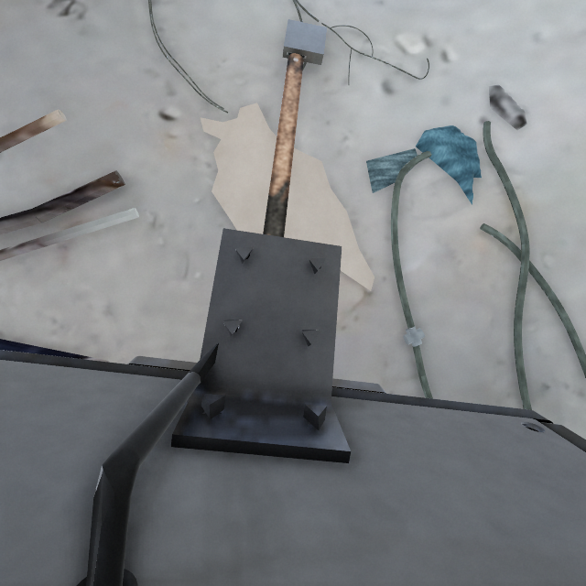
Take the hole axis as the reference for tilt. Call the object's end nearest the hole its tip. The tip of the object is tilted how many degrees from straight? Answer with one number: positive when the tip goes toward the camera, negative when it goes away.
-7.5°
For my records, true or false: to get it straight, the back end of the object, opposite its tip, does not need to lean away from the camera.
False
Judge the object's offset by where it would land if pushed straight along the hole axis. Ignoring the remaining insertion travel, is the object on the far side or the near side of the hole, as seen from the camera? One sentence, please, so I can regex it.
It is on the near side.
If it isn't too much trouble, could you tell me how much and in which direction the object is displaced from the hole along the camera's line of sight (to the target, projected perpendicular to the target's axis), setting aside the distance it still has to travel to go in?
1.7 mm toward the camera
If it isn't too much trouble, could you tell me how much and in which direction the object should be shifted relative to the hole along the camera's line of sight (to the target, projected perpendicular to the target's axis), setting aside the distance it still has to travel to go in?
1.7 mm away from the camera
